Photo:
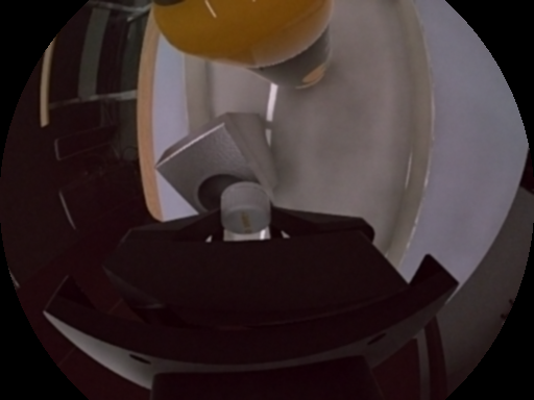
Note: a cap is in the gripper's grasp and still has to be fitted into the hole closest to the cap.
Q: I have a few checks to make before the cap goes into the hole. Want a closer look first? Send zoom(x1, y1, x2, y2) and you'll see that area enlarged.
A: zoom(180, 140, 320, 280)
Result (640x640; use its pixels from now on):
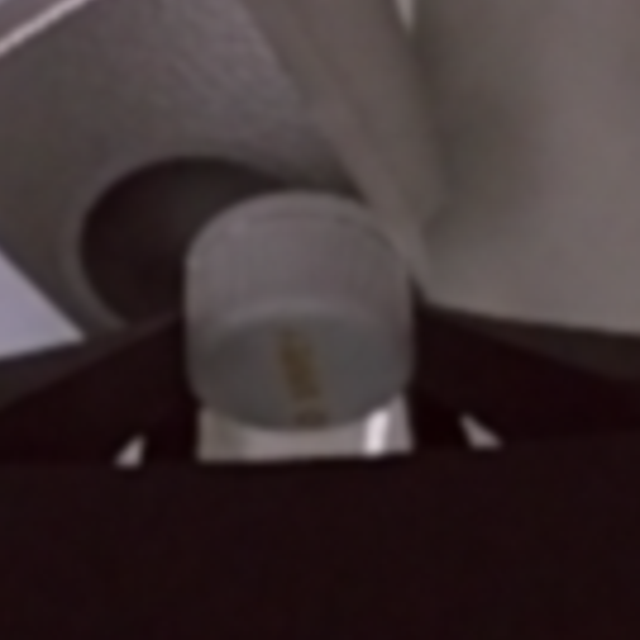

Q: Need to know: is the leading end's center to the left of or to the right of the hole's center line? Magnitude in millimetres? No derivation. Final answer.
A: right, 13.8 mm

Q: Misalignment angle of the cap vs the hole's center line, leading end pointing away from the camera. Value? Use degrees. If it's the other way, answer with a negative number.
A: -7

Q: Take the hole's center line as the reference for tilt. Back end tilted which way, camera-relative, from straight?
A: Away from the camera.
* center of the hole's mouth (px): [201, 258]
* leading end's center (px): [296, 269]
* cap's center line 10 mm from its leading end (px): [298, 324]
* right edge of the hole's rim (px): [325, 257]
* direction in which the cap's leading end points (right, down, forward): [-0.11, -0.75, 0.65]
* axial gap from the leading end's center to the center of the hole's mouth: 3.4 mm
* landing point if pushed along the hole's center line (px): [294, 254]
